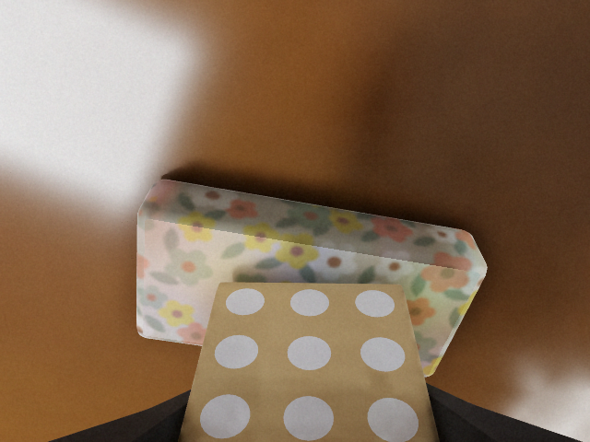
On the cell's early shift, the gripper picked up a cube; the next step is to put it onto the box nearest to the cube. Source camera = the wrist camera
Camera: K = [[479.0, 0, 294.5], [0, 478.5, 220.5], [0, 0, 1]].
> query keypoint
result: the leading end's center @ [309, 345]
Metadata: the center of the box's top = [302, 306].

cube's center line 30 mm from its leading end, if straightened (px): [310, 428]
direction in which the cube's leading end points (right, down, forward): [0.03, -0.55, 0.84]
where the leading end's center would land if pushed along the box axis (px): [309, 334]
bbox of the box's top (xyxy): [135, 209, 492, 381]
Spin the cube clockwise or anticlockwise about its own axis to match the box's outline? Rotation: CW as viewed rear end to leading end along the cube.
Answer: clockwise
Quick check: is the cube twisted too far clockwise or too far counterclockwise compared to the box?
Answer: counterclockwise
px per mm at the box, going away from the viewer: 2.3
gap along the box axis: 5 mm
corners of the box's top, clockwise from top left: [136, 209], [492, 268], [432, 381], [135, 339]
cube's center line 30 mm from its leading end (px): [308, 428]
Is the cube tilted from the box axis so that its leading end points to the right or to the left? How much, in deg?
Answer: right, 1 degree
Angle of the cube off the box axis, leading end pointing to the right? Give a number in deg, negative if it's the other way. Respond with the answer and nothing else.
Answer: 1
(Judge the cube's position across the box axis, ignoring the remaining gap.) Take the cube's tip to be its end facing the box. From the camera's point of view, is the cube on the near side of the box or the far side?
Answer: The far side.
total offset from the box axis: 13 mm
